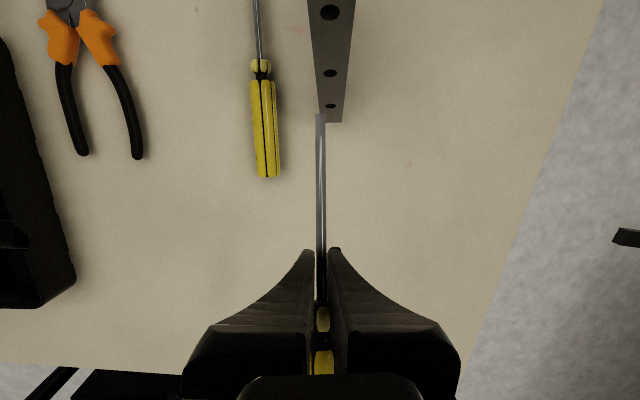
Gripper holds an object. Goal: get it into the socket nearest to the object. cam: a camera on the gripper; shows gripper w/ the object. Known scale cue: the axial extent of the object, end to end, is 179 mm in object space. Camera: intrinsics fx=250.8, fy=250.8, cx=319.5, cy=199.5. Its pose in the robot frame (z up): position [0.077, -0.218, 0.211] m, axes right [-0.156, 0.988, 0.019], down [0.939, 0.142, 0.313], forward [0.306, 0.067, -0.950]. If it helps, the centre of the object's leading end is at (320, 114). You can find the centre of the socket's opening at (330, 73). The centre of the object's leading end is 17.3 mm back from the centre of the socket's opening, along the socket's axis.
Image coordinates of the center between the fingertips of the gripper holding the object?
(321, 265)
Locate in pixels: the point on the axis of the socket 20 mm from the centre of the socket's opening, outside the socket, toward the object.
(330, 114)
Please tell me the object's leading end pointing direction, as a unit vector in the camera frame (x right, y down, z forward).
[-0.01, -1.00, 0.04]
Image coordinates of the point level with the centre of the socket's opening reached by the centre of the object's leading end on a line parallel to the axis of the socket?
(319, 79)
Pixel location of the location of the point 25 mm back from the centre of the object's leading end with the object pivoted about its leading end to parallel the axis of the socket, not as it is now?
(320, 164)
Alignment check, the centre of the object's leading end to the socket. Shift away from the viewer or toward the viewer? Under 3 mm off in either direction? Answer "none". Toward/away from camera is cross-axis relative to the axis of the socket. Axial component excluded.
toward
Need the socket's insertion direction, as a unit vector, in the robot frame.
[-0.92, -0.15, -0.37]
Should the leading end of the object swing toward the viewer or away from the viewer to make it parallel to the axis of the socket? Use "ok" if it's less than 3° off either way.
ok
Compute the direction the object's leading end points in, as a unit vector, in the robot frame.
[-0.93, -0.15, -0.35]
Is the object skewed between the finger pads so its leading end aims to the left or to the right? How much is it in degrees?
0°
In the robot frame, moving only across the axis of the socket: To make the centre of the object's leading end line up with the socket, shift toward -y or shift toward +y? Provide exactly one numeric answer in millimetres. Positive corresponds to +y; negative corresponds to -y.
+4.5
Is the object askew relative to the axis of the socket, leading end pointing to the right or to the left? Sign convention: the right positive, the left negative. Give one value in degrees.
0
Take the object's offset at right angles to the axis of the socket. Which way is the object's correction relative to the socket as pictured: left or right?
Right
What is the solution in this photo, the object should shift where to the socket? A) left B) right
B
